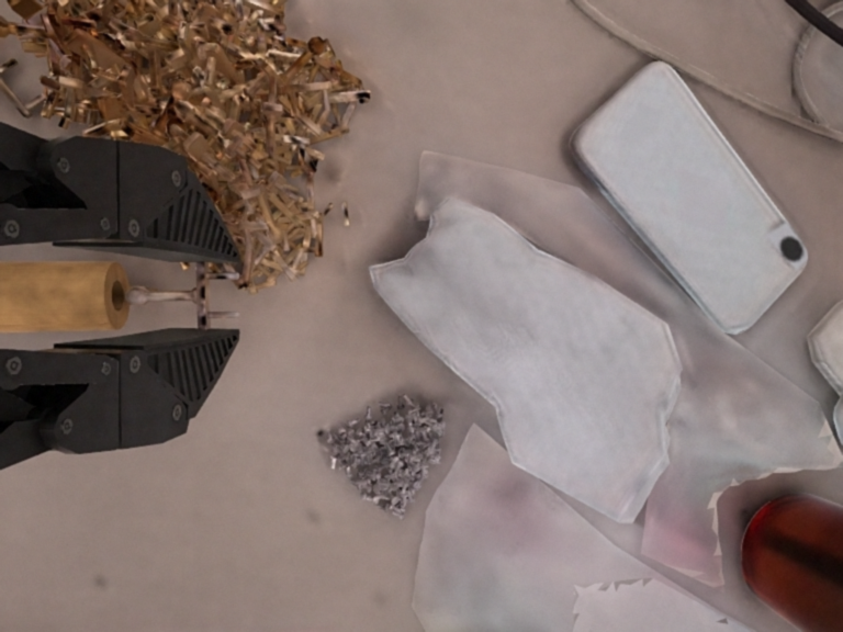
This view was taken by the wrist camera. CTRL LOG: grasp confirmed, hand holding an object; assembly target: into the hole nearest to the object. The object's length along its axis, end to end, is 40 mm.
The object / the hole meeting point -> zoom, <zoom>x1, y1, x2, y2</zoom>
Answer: <zoom>110, 230, 230, 350</zoom>
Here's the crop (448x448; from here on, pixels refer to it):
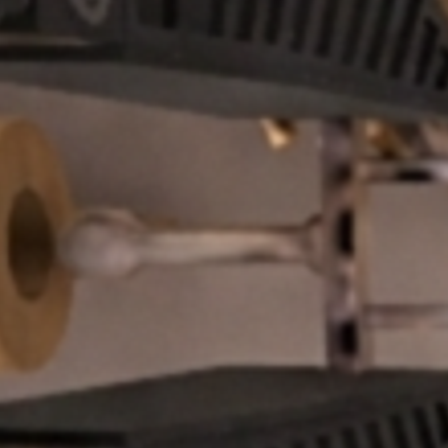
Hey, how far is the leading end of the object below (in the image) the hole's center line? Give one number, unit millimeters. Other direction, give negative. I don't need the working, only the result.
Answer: 0
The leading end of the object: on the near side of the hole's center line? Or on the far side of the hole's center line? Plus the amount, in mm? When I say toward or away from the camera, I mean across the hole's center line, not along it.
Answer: far side, 2 mm
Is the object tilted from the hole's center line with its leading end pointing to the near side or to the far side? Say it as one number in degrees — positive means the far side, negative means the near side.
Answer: 1
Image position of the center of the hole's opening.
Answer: x=29, y=245
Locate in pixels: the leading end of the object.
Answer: x=64, y=246
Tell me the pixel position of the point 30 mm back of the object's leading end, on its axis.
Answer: x=378, y=243
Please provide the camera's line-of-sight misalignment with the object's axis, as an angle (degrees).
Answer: 70°
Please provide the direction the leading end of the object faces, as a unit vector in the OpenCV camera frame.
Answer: [-0.99, 0.02, -0.17]
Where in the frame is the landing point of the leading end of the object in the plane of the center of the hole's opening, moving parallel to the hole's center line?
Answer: x=37, y=246
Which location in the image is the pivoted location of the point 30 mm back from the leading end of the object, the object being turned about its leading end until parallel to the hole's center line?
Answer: x=379, y=242
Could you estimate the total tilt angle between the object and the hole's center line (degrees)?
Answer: 1°
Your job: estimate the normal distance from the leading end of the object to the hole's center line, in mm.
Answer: 2 mm
